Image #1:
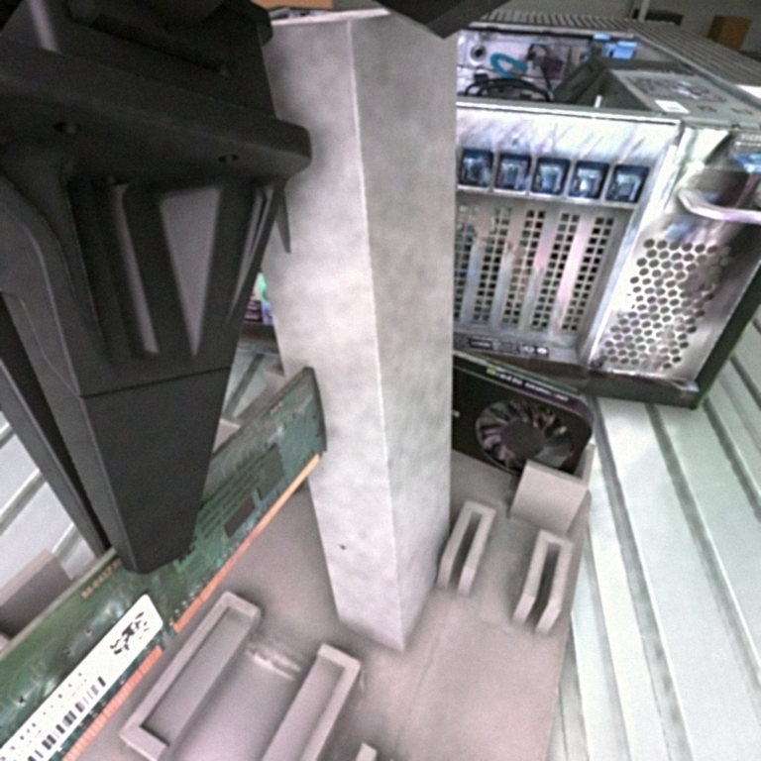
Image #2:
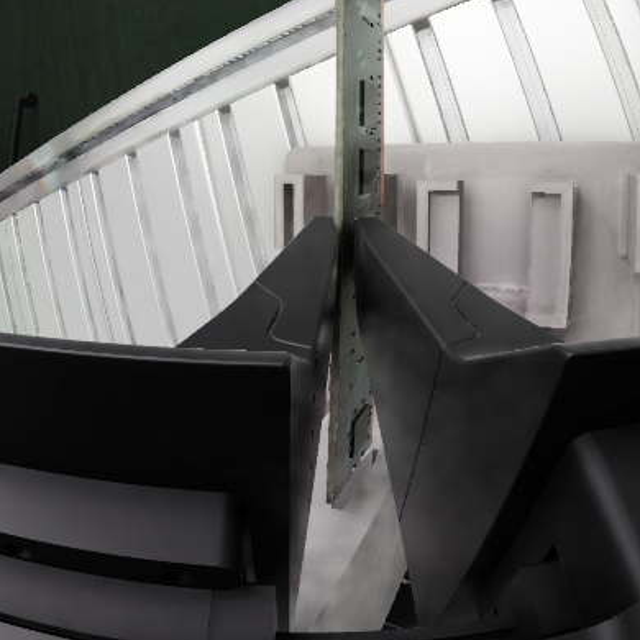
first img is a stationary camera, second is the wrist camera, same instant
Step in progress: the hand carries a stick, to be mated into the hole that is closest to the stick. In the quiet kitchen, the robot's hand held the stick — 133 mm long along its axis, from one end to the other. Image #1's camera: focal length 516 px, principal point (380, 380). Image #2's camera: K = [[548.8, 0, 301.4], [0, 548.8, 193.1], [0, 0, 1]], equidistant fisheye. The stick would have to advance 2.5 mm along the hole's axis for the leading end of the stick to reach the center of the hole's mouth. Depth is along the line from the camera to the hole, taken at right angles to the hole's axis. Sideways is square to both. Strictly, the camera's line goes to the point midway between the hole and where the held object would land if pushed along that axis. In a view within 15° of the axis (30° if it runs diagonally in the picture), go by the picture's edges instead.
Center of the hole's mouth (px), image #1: (317, 411)
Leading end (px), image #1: (315, 412)
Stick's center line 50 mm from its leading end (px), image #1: (184, 554)
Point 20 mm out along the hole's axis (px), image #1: (277, 459)
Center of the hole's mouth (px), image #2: (357, 476)
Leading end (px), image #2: (351, 470)
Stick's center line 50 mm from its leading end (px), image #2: (360, 268)
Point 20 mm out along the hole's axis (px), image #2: (360, 403)
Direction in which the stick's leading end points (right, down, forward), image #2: [-0.01, 1.00, 0.05]
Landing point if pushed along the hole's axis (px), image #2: (351, 479)
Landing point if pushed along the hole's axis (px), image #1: (319, 407)
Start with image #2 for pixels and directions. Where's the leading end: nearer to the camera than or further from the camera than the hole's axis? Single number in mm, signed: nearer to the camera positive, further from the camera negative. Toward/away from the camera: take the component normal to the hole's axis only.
+1.6
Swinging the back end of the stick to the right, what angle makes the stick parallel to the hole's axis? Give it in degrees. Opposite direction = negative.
-0.6
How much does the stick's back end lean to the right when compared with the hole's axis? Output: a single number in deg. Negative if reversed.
+0.6
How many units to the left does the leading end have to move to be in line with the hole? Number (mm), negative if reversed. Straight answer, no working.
-1.5
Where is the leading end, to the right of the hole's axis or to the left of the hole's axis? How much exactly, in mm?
Left, 1.5 mm
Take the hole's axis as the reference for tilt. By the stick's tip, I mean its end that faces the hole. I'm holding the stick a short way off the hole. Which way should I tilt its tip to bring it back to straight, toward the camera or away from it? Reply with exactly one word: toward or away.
toward
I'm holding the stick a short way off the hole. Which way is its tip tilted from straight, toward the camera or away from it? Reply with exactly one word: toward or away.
away
